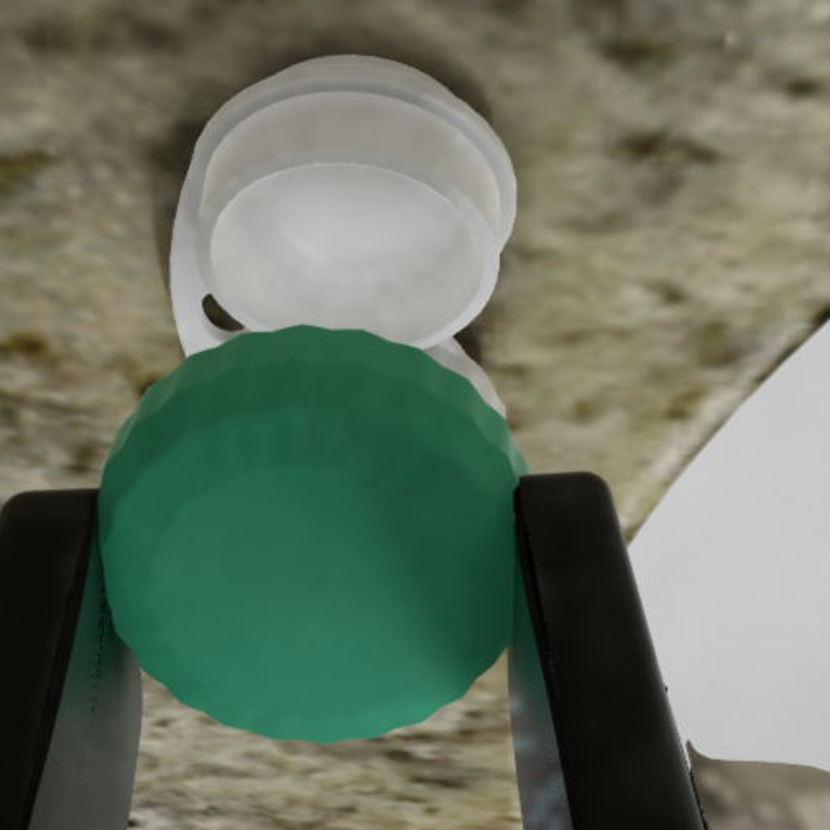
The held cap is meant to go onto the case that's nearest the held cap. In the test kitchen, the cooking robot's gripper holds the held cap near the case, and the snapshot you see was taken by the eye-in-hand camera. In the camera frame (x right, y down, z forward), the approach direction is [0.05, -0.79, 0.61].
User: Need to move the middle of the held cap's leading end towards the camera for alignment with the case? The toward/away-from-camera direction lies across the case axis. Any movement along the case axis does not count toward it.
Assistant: No
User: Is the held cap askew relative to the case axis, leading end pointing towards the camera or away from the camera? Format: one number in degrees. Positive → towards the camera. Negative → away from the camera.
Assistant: -22
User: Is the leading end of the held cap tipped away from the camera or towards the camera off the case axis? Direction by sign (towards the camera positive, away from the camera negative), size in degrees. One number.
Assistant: -22
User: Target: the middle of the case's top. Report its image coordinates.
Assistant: (346, 264)
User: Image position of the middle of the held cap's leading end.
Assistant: (319, 514)
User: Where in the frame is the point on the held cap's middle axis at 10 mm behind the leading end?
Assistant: (308, 596)
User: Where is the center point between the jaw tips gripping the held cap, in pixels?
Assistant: (317, 575)
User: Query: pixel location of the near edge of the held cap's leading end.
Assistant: (339, 323)
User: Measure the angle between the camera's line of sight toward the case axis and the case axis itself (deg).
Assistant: 47°
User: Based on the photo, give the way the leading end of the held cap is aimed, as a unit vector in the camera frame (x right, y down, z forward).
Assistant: [0.02, -0.50, 0.87]
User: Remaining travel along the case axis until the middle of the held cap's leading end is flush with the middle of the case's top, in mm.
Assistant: 29 mm
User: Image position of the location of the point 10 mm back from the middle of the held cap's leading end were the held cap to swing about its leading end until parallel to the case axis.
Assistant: (307, 633)
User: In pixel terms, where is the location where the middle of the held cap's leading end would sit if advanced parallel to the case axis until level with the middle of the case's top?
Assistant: (347, 232)
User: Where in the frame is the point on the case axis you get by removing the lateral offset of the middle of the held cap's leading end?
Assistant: (318, 543)
